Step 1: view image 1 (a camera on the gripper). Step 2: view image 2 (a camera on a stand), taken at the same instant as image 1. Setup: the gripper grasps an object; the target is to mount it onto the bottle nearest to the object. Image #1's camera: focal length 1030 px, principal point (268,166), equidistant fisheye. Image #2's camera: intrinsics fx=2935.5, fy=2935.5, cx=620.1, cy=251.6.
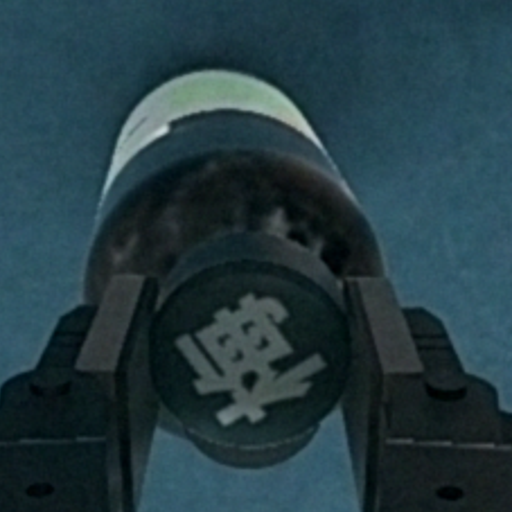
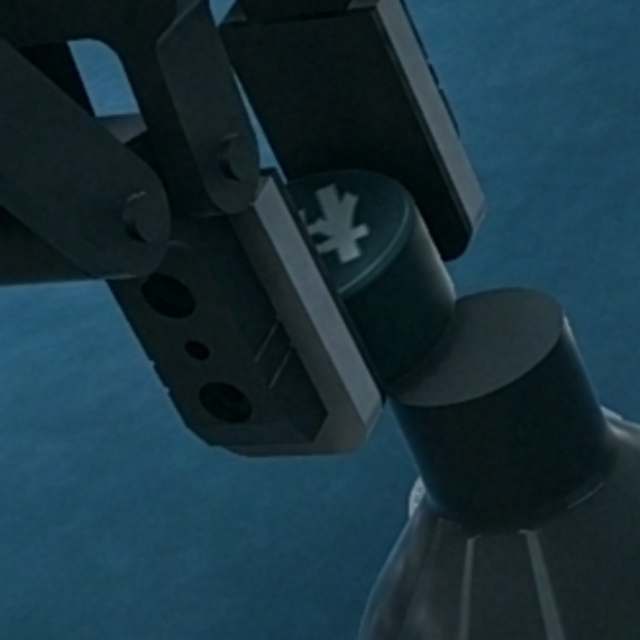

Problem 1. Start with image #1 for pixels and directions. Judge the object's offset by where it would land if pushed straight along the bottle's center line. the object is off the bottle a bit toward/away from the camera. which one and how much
toward, 16.4 mm
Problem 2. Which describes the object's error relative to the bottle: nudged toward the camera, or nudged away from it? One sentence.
It's nudged toward the camera.
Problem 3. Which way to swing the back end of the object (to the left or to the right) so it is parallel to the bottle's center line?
right
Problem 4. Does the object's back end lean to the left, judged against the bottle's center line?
yes
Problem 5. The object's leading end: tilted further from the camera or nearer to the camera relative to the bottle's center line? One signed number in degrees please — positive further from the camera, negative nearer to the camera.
-0.2
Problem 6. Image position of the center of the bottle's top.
(252,406)
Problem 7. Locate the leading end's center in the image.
(250,321)
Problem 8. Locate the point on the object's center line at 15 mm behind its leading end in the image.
(249,362)
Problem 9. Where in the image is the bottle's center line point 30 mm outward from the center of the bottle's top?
(267,502)
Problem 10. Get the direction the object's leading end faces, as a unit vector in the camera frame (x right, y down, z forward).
[0.00, -0.25, 0.97]
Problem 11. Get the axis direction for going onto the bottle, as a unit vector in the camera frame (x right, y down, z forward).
[-0.09, -0.23, 0.97]
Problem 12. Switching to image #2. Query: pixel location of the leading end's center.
(342,334)
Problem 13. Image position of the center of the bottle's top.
(469,345)
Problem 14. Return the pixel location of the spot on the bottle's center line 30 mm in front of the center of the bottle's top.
(384,139)
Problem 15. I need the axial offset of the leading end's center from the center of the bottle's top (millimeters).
3.3 mm
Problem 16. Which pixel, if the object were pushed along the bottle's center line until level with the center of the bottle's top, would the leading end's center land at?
(351,355)
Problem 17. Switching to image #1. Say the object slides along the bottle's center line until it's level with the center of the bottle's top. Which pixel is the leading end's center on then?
(249,313)
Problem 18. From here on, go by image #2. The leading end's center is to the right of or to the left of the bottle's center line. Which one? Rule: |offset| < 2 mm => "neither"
left
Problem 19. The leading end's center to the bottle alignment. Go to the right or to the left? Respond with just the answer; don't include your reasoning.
right
